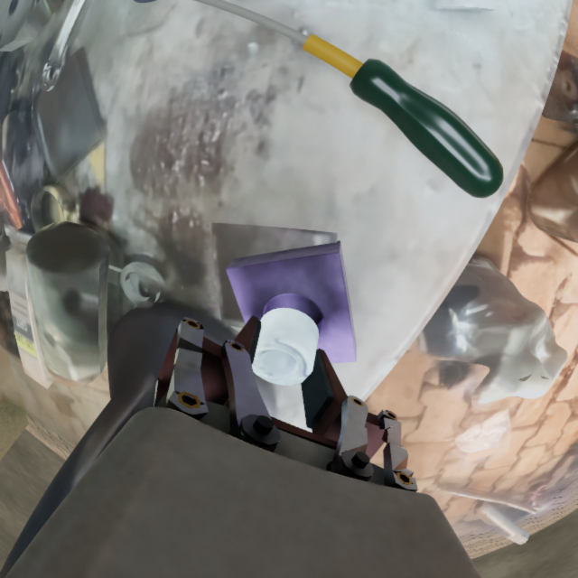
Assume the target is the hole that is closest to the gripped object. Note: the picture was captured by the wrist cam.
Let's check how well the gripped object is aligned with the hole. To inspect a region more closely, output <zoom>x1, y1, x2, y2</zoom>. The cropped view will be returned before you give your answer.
<zoom>240, 290, 350, 400</zoom>
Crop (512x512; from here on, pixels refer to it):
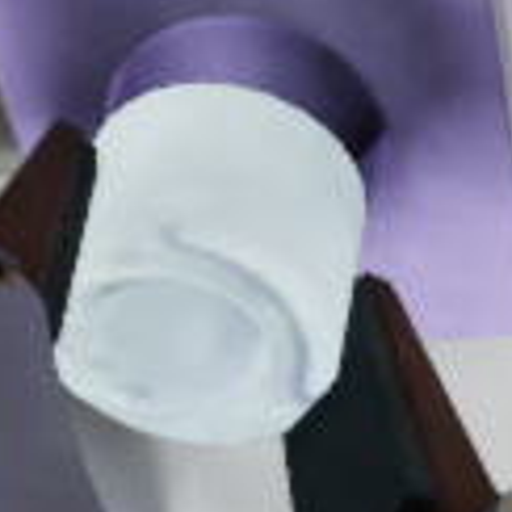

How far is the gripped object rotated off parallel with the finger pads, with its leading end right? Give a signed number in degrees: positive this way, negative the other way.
0

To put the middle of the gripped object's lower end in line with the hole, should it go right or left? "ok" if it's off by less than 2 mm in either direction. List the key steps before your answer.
Leading end at [225, 196], hole at [243, 140]
Gap along the axis ≈ 12.6 mm
Pushed straight in, it lands at [241, 143]
Its miss has a component of 1.7 px left
Scale that way ≈ 7.05 px/mm
Offset = 1.7 / 7.05 = 0.2 mm
Answer: ok

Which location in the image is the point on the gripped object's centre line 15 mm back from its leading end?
[201, 274]

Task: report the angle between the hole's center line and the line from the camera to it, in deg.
36

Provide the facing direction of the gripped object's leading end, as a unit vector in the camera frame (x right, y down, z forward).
[0.19, -0.54, 0.82]

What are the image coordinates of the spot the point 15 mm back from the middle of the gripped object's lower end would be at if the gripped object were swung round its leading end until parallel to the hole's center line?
[203, 267]
